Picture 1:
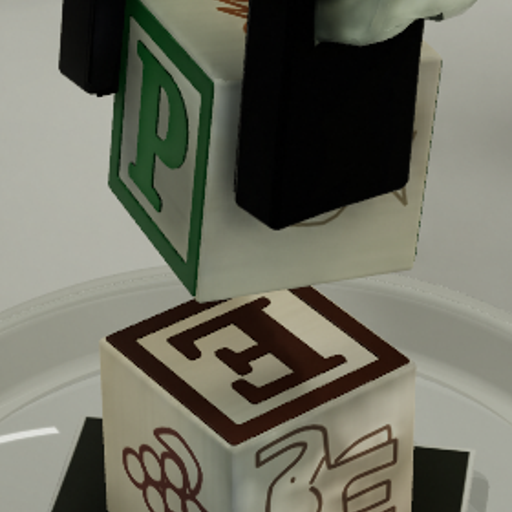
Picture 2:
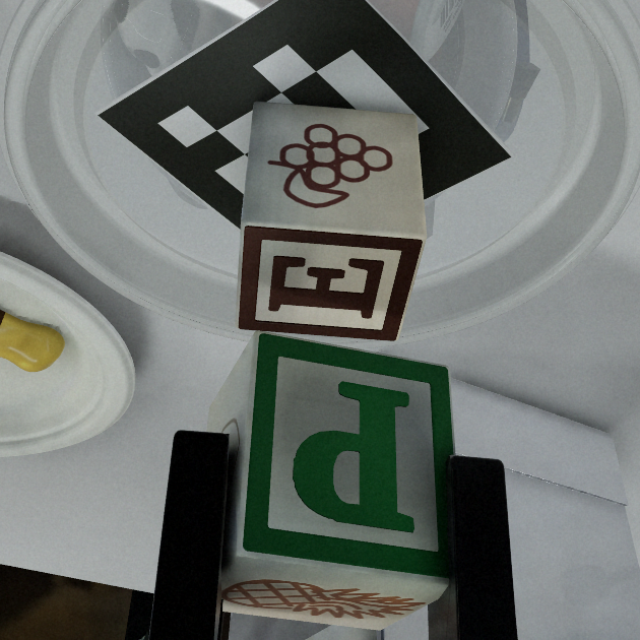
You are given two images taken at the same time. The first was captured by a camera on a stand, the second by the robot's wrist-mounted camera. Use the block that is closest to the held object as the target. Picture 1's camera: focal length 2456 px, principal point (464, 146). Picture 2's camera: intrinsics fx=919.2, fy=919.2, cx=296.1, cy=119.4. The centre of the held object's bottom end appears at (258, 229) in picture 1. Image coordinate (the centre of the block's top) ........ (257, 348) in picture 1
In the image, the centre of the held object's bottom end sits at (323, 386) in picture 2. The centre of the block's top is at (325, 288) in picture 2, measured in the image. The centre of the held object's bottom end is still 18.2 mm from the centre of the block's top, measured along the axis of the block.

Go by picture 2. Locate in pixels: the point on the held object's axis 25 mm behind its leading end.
(318, 561)
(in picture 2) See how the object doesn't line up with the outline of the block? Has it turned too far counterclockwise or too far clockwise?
clockwise
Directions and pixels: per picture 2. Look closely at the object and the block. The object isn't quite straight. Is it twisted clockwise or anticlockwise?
clockwise
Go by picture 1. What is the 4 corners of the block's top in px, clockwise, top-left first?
(94, 335), (279, 256), (420, 360), (231, 451)
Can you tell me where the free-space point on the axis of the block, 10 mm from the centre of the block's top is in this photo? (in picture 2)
(324, 339)
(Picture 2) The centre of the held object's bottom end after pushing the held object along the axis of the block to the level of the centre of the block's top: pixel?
(325, 289)
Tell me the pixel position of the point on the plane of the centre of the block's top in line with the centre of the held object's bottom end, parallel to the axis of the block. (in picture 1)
(259, 346)
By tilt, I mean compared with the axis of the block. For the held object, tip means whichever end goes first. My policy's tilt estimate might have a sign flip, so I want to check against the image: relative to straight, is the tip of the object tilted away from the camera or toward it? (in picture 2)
The tip is tilted toward the camera.
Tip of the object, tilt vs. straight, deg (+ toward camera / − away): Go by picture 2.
6.8°
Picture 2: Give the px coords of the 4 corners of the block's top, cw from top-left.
(239, 223), (429, 238), (399, 344), (233, 331)
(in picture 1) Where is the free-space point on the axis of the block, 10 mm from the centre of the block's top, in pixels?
(256, 284)
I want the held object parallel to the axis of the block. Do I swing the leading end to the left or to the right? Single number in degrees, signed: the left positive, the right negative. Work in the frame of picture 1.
-5.4
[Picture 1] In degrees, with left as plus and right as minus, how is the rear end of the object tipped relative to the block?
-5.4°
